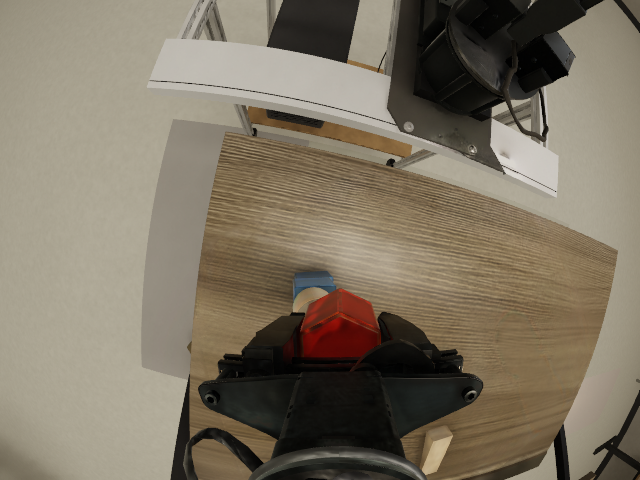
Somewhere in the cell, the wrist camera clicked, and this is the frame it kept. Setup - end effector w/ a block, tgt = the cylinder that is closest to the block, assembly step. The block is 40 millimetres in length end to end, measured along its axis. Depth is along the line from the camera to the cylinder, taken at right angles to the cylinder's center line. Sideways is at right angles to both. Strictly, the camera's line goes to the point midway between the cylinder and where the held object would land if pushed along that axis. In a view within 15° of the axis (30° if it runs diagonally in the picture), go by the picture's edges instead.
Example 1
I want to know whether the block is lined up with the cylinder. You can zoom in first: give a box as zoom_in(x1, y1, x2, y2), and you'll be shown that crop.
zoom_in(280, 250, 420, 390)
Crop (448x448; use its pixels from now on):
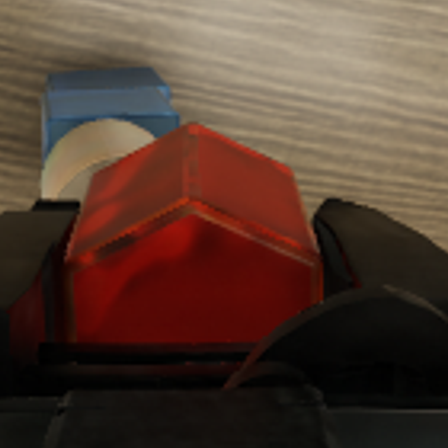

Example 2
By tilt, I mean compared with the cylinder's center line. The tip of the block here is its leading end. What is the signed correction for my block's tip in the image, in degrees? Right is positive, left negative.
-11.3°

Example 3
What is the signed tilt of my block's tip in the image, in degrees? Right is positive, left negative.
11.3°

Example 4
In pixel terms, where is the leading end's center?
(191, 223)

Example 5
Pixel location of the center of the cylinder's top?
(124, 229)

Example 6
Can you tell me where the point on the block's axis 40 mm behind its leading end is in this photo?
(192, 327)

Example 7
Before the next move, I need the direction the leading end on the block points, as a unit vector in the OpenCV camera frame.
[0.06, -0.12, 0.99]

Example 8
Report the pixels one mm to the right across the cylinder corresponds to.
5.4

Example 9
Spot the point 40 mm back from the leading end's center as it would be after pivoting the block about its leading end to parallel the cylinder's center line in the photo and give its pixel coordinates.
(245, 313)

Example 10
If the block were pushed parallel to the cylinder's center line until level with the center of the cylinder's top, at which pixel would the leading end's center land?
(187, 216)
